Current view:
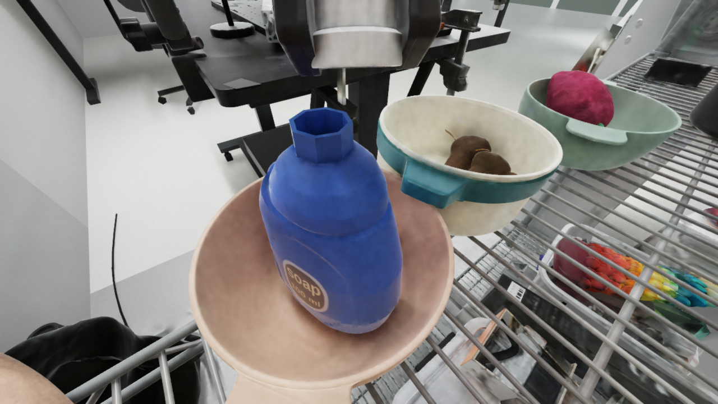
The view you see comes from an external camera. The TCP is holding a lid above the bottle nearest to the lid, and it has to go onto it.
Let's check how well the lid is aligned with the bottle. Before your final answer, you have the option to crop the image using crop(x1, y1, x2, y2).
crop(240, 0, 490, 250)
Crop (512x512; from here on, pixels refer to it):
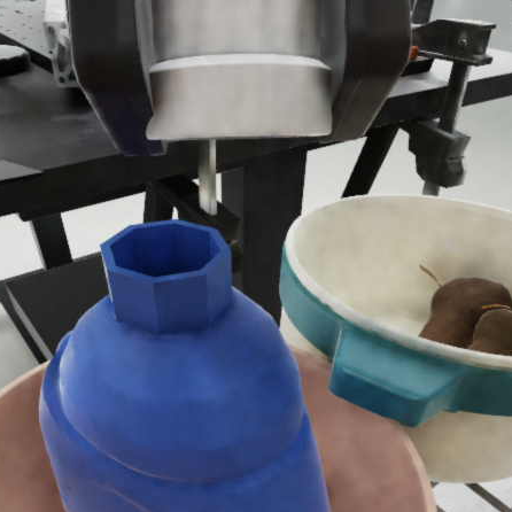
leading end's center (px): [238, 137]
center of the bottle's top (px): [165, 247]
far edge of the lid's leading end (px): [233, 139]
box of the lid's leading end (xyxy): [146, 134, 330, 140]
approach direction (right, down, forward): [-0.01, 0.69, 0.72]
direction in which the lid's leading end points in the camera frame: [0.02, 0.88, 0.47]
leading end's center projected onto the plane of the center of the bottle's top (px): [238, 237]
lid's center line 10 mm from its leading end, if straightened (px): [238, 45]
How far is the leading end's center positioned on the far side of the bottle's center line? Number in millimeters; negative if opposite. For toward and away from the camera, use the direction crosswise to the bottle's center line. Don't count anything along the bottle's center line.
2.4
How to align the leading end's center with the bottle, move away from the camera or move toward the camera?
toward
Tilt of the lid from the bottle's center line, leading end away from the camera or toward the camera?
toward
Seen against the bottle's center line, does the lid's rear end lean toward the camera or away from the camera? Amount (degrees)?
away, 18 deg
